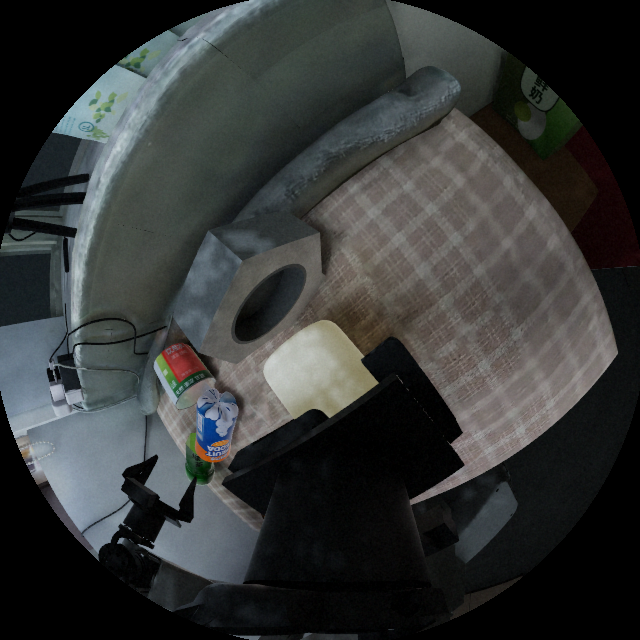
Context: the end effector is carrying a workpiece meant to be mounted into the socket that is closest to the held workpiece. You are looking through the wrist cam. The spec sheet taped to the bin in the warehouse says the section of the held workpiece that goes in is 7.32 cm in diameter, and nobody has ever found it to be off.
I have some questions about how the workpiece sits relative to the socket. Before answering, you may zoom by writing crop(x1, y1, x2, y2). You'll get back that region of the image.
crop(200, 220, 410, 430)
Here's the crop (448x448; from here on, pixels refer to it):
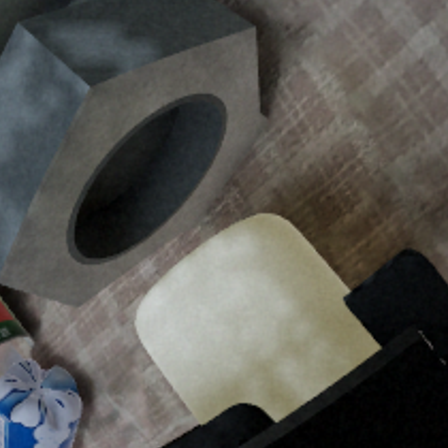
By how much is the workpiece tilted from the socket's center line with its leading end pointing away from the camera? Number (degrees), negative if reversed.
+1
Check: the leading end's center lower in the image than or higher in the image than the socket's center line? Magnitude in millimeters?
lower, 10.1 mm
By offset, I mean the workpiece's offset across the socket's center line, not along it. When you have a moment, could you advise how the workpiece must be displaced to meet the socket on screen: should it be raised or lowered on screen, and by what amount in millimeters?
Raised, 10.1 mm
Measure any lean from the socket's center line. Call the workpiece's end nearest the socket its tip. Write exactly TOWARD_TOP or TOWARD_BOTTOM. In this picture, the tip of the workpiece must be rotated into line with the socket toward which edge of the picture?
TOWARD_BOTTOM
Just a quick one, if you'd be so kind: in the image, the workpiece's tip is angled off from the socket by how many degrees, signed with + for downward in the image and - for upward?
-10°
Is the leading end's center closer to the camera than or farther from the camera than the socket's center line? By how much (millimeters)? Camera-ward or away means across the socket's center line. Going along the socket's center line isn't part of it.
farther, 5.6 mm
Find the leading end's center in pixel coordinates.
(204, 267)
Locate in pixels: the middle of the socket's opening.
(152, 184)
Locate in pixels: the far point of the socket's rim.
(176, 209)
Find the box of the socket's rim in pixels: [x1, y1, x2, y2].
[73, 101, 221, 259]
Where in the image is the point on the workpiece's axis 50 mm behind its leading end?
(286, 371)
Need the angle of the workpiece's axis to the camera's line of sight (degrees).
77 degrees
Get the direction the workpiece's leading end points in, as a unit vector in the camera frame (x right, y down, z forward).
[-0.62, -0.75, 0.25]
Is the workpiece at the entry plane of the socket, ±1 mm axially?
no
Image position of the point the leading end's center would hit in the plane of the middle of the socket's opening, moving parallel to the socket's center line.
(139, 206)
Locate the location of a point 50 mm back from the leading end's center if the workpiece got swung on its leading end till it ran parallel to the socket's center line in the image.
(303, 355)
